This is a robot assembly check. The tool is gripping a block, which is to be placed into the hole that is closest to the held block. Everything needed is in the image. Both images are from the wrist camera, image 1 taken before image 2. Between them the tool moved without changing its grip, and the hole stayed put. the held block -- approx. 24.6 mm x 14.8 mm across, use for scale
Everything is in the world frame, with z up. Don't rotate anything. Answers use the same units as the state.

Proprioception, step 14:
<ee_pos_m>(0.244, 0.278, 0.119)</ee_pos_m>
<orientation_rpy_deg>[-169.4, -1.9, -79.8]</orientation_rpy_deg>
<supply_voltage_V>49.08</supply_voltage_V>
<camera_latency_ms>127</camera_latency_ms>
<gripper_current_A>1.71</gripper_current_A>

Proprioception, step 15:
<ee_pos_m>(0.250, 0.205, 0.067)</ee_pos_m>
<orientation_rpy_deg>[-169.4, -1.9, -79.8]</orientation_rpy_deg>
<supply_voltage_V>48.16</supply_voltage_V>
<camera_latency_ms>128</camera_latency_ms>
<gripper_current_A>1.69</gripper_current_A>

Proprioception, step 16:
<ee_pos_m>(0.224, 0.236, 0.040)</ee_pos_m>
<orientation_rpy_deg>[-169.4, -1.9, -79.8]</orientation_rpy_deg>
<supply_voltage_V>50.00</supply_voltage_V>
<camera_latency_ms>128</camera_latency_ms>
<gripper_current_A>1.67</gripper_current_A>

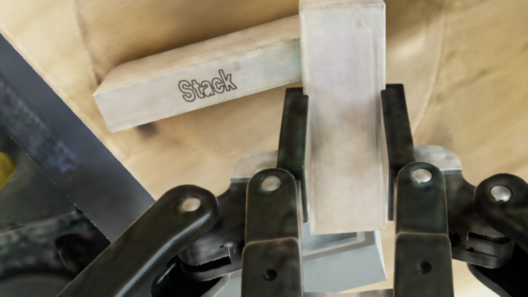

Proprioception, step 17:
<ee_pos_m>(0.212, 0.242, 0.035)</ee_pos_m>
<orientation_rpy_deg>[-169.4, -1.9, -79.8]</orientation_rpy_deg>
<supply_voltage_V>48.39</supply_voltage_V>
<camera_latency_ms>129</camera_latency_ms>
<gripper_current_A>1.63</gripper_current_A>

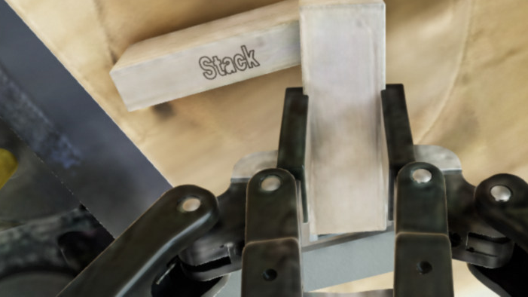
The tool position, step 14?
(0.244, 0.278, 0.119)

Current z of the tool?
0.035
